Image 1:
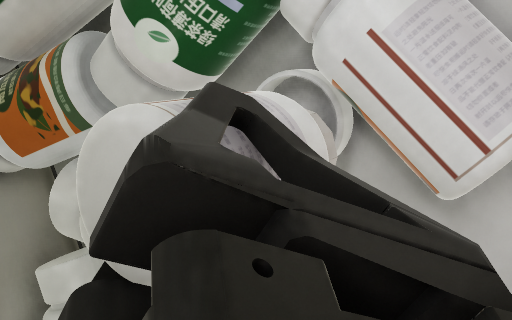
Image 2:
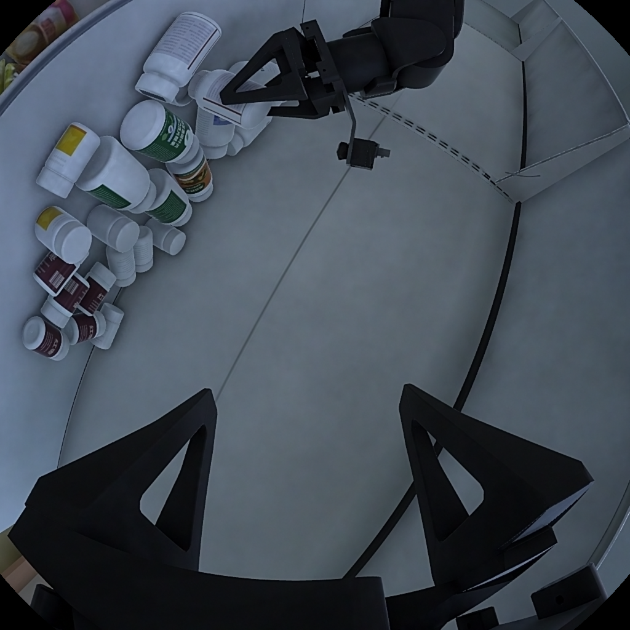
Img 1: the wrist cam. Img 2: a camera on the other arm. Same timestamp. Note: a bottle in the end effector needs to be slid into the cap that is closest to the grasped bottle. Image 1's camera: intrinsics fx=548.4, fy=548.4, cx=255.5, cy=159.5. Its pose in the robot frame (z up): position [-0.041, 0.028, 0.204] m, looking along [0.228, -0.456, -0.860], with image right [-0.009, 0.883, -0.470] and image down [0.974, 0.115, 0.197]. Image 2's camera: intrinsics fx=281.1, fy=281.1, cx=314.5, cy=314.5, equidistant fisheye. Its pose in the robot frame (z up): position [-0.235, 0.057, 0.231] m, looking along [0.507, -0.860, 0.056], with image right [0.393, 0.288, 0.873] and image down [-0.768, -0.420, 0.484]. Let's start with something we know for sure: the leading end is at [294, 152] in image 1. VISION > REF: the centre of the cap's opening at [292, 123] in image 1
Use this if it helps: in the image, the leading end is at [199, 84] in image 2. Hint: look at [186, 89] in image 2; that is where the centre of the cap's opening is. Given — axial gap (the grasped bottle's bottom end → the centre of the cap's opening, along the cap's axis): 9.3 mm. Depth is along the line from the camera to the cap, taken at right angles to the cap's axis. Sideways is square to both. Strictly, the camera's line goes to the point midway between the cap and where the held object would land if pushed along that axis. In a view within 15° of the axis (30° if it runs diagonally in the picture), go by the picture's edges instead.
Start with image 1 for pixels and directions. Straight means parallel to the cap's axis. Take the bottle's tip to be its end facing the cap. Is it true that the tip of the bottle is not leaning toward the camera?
No

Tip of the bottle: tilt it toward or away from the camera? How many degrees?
Away, 4°

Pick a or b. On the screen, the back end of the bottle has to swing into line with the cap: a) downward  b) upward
a

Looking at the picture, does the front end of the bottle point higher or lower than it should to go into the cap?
lower

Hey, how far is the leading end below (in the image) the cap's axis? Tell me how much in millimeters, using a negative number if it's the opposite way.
10

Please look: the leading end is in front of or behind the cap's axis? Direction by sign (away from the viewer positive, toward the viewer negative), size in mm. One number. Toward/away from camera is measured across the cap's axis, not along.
-1

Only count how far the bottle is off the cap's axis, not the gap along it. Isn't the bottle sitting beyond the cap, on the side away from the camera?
No
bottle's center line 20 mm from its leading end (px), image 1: [265, 161]
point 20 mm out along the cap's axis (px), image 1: [268, 131]
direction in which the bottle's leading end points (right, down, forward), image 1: [0.55, -0.16, 0.82]
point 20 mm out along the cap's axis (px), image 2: [200, 92]
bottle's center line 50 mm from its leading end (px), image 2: [235, 98]
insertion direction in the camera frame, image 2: [-0.87, -0.48, -0.06]
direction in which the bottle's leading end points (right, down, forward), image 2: [-0.83, -0.54, -0.13]
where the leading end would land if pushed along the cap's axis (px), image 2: [193, 82]
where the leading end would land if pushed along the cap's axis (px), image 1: [304, 147]

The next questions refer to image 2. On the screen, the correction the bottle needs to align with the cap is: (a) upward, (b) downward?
(b) downward
